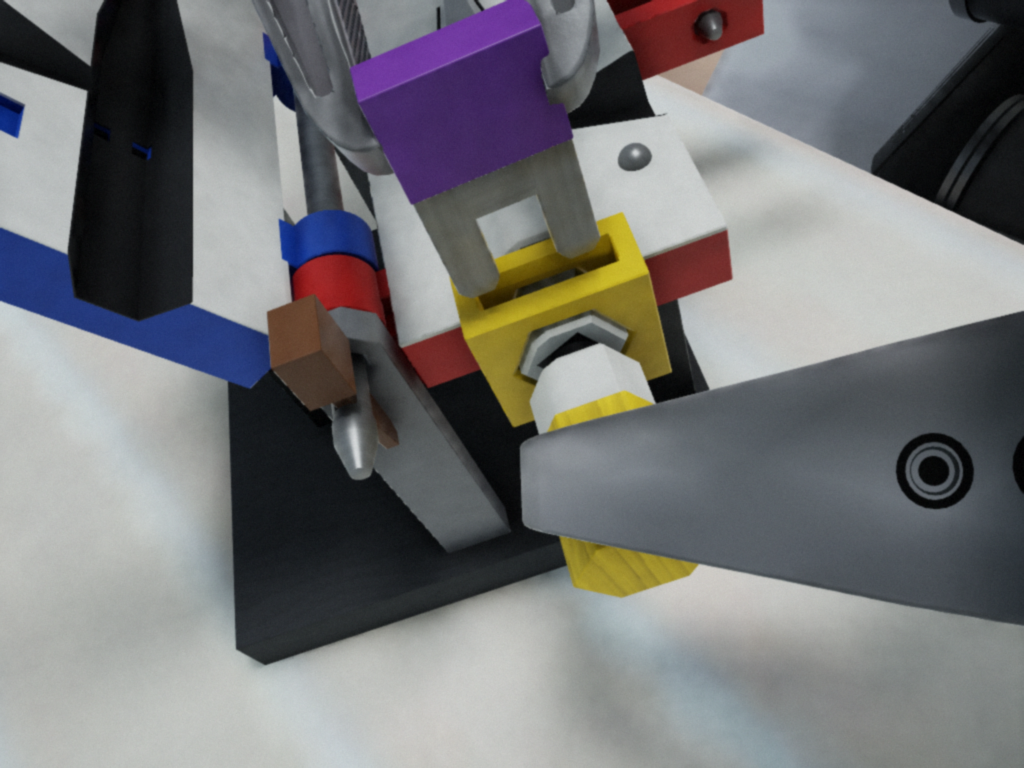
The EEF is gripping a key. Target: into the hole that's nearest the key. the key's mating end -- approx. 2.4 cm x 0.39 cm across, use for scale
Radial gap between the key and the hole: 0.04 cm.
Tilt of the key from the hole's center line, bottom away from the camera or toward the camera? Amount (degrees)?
1.0° toward
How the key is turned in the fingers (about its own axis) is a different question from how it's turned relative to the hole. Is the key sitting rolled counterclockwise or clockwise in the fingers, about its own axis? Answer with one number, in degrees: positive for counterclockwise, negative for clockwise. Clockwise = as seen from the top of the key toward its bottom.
6.7
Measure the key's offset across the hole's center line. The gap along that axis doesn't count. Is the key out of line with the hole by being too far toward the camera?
Yes
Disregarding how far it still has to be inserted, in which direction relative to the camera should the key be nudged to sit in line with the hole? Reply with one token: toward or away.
away
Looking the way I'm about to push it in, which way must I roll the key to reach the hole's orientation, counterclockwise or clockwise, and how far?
Clockwise, 2.5°.
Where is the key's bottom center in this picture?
[531, 270]
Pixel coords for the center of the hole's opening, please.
[544, 272]
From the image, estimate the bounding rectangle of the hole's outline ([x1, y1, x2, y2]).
[471, 233, 619, 311]
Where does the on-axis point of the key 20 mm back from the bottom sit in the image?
[495, 180]
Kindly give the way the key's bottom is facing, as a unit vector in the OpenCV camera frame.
[0.28, 0.55, 0.79]
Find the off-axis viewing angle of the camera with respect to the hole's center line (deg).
42.5
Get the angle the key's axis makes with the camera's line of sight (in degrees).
43.9
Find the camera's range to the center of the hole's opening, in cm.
14.8 cm
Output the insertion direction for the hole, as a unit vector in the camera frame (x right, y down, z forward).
[0.27, 0.53, 0.80]
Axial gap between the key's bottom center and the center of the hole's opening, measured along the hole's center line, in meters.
0.005 m
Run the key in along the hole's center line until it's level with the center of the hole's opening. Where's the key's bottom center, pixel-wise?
[539, 289]
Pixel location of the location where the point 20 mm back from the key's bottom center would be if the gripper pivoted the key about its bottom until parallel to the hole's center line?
[495, 181]
